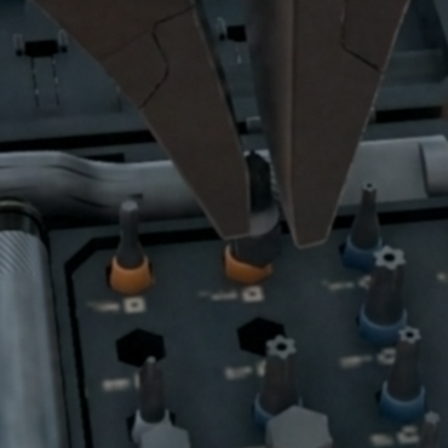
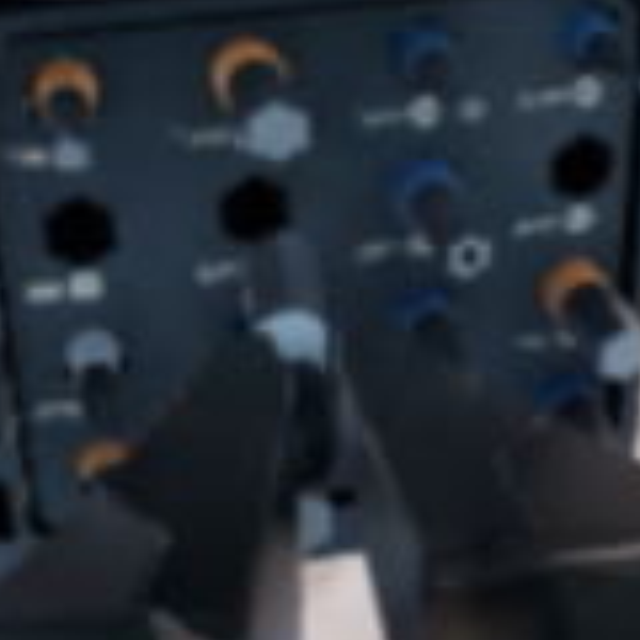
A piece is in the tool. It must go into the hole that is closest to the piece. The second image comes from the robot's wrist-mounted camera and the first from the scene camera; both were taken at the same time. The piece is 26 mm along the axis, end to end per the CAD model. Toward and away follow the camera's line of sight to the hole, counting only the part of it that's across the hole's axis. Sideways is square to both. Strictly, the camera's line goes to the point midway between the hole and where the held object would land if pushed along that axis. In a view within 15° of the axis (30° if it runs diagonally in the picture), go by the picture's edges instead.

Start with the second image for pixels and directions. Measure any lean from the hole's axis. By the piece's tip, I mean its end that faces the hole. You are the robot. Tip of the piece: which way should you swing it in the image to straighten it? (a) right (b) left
b
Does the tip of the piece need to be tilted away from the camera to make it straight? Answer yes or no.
yes
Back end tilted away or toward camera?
away
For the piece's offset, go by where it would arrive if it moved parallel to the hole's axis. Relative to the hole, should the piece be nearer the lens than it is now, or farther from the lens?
Farther
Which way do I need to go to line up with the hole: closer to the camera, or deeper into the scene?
Deeper into the scene.
